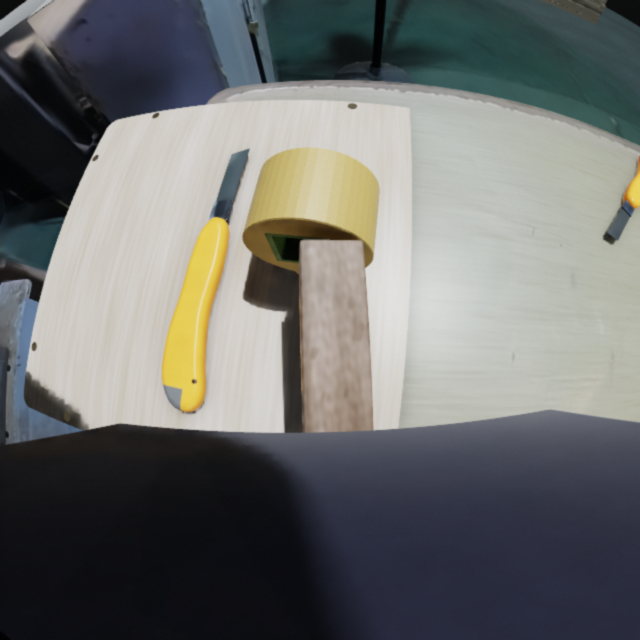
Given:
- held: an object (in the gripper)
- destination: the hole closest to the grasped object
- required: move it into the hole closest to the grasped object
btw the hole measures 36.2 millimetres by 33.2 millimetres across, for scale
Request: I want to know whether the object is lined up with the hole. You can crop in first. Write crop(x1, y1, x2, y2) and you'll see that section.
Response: crop(150, 190, 480, 520)
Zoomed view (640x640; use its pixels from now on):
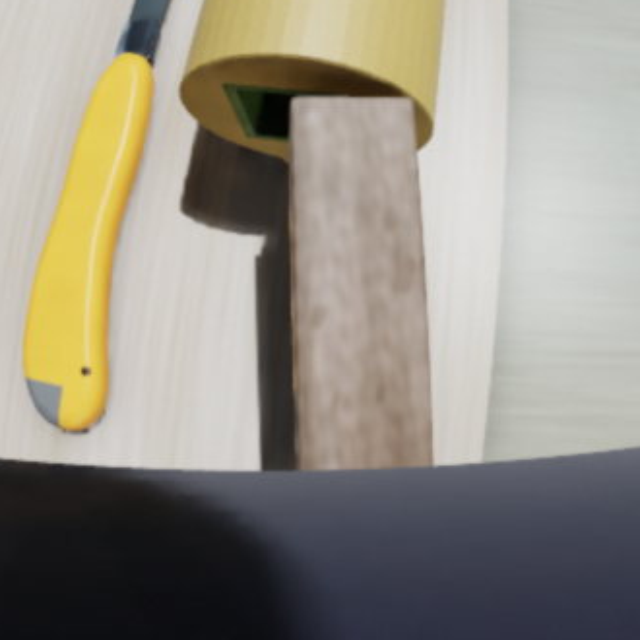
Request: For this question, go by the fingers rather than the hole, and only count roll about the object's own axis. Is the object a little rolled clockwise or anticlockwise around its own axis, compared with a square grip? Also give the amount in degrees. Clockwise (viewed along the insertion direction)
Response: Clockwise, 8°
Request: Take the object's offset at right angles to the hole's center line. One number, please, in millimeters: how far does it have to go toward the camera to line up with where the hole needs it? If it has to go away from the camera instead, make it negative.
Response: -19.8 mm
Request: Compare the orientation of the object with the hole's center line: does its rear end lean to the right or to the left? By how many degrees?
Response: Right, 10°
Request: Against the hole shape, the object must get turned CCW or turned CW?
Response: CCW
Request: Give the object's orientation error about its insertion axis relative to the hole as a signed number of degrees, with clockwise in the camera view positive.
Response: 8°
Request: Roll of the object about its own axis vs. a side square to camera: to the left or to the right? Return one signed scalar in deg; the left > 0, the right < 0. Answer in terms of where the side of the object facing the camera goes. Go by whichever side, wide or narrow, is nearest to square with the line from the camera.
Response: -7
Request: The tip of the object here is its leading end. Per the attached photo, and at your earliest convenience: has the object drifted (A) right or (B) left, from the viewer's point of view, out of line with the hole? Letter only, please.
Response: A
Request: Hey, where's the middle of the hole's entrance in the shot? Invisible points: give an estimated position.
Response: (304, 119)
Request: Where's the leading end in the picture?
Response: (346, 117)
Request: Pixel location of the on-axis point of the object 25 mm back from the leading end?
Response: (350, 206)
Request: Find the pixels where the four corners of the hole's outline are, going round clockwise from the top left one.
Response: (235, 89), (363, 102), (365, 147), (255, 134)
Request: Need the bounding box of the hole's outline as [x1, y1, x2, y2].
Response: [235, 89, 365, 147]
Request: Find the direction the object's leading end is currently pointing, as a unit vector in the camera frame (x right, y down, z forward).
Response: [-0.03, -0.98, 0.19]
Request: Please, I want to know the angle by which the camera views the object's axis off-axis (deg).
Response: 67°
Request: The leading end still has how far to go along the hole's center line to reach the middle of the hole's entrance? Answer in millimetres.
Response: 5.7 mm
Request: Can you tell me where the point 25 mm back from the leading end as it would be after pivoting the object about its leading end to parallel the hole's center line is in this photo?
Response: (333, 205)
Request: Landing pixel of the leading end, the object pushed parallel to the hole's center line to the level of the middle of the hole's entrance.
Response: (349, 98)
